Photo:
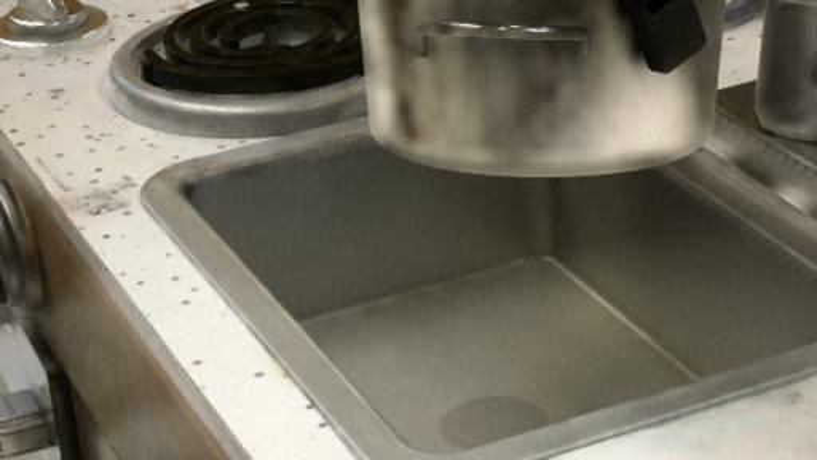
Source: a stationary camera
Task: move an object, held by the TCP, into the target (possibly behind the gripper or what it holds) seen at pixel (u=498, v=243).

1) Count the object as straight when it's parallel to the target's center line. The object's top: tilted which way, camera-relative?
Away from the camera.
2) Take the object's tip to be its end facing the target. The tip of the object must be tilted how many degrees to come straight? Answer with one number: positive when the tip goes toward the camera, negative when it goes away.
-12°
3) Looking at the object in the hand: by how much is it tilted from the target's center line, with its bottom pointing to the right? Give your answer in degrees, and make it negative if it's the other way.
-3
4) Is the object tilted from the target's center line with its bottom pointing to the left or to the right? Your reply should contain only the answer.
Left
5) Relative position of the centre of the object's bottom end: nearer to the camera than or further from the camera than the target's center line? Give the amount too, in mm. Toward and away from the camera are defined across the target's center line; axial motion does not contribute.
Further, 24.4 mm
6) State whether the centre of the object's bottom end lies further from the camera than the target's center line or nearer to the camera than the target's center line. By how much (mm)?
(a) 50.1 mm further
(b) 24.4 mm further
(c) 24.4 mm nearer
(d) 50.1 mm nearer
b
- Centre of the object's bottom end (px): (540, 147)
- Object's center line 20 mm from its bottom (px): (540, 90)
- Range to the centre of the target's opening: 74.0 cm
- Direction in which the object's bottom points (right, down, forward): [0.01, 0.97, 0.24]
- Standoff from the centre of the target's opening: 23.6 mm
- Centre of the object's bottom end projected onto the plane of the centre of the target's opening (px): (543, 209)
